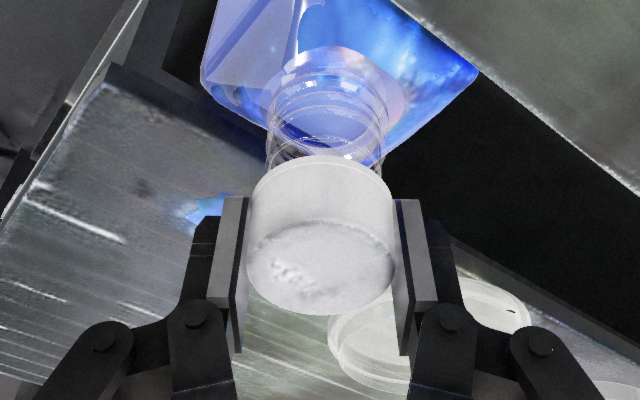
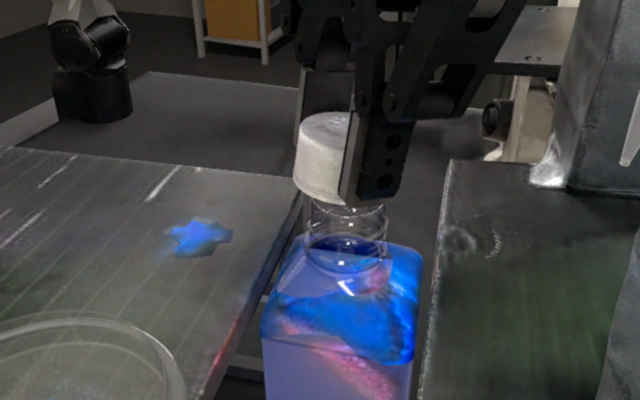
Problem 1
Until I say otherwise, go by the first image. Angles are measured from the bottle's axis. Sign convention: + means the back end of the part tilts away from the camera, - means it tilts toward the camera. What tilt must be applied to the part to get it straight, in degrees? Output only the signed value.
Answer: +6
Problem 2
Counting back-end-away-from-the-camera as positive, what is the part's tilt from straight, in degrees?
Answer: -6 degrees
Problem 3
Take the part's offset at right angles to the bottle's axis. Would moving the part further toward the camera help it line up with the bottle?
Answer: Yes
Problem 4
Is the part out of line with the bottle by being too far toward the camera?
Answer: No
